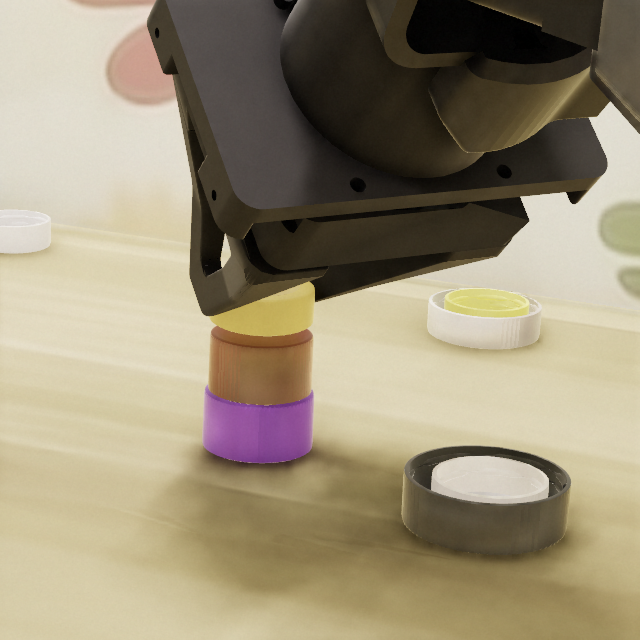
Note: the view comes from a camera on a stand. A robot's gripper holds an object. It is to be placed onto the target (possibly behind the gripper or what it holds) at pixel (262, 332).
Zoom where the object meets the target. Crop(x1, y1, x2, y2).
crop(180, 200, 370, 390)
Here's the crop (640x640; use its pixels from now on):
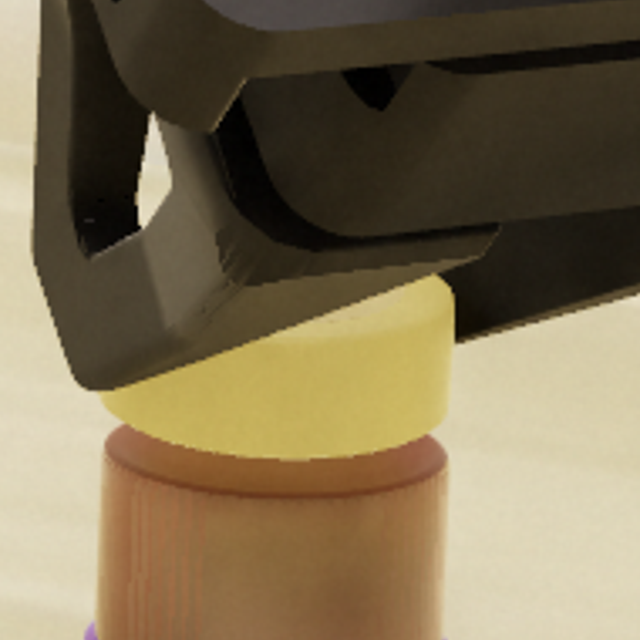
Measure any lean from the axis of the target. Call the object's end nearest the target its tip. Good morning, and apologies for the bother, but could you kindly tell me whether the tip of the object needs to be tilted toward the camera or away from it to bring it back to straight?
Toward
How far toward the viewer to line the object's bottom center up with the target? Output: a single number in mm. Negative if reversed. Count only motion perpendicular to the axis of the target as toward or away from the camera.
-0.9
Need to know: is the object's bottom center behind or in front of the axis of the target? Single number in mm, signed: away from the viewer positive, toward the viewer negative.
-0.9
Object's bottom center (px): [273, 398]
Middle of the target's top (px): [276, 444]
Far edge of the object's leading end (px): [276, 340]
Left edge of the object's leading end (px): [96, 390]
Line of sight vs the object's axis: 70 degrees
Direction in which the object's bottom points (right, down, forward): [-0.06, 0.94, 0.34]
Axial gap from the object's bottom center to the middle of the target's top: 4.3 mm
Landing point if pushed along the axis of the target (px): [271, 447]
